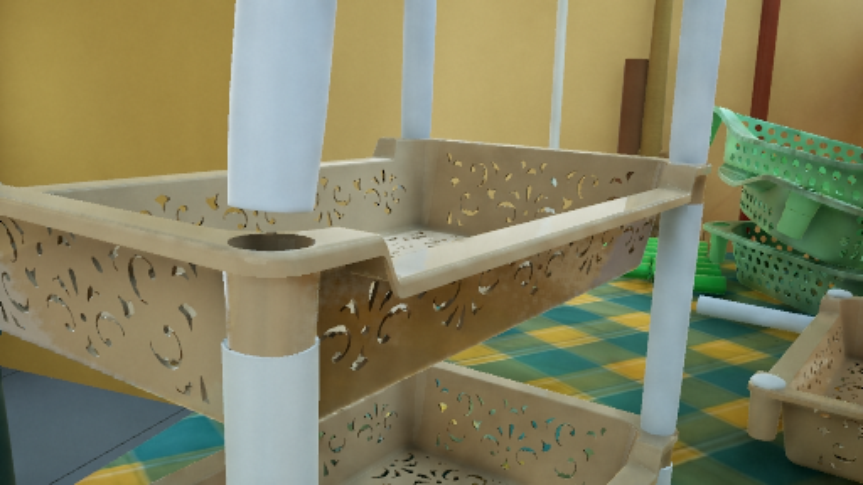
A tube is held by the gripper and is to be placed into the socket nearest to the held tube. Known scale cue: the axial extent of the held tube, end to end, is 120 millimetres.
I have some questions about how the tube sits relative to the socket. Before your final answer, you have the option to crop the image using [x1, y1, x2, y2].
[90, 0, 490, 400]
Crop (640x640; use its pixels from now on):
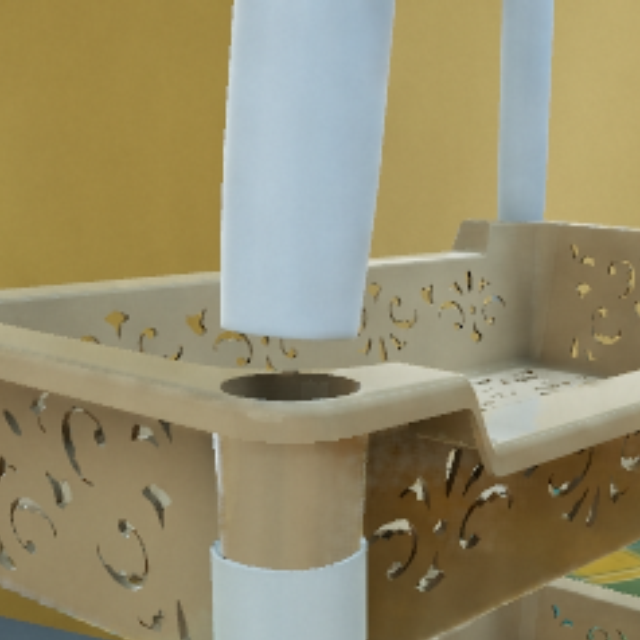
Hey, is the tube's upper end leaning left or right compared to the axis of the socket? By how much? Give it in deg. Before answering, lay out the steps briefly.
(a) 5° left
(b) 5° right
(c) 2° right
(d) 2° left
Leading end at (289, 333)
30 mm back along its center line: (310, 60)
If it were straight, that would be at (286, 56)
The difference has a component of 24.9 px right
At about 9.44 px/mm, that's 24.9 / 9.44 = 2.6 mm
Its upper end leans asin(2.6 / 30) = 5° that way, so its leading end points left
Answer: b
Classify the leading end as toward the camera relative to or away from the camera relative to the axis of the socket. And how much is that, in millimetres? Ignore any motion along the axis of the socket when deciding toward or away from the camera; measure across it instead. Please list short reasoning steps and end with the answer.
Leading end at (289, 333), socket at (291, 386)
Gap along the axis ≈ 7.0 mm
Pushed straight in, it lands at (290, 394)
Its miss has a component of 7.3 px toward the camera
Scale that way ≈ 1.81 px/mm
Offset = 7.3 / 1.81 = 4.0 mm
Answer: Toward, 4.0 mm
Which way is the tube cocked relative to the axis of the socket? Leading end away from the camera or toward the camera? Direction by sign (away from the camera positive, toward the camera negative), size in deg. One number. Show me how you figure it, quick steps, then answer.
If it were straight, the tube would be seen about 81° from end-on
It's seen about 86° from end-on
Its upper end leans 86 - 81 = 5° away from the camera, so its leading end points toward the camera
Answer: -5
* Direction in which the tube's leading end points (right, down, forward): [-0.10, 0.99, 0.10]
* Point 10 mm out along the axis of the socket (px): (290, 301)
